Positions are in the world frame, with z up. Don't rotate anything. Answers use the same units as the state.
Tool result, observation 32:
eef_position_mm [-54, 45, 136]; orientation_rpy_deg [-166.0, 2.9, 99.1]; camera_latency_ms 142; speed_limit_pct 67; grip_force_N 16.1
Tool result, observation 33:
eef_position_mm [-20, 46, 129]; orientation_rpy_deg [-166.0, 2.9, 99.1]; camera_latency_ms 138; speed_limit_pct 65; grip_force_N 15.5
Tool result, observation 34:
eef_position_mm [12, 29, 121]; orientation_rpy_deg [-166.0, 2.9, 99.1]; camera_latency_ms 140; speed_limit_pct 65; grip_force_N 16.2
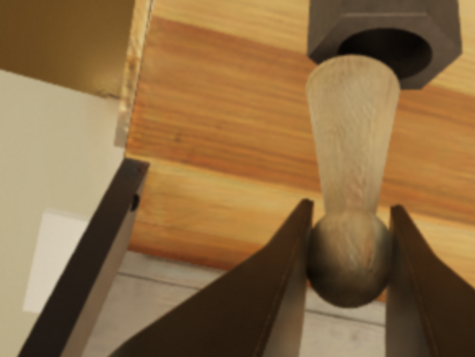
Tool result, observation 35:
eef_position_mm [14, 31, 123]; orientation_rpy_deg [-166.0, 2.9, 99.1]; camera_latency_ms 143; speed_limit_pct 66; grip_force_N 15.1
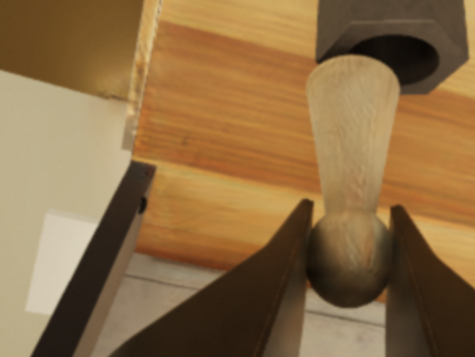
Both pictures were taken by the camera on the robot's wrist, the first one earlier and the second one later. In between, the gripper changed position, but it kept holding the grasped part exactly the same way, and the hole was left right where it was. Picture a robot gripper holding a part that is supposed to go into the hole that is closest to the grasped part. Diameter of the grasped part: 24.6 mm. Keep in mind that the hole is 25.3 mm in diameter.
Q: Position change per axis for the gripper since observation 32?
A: [68, -14, -13]
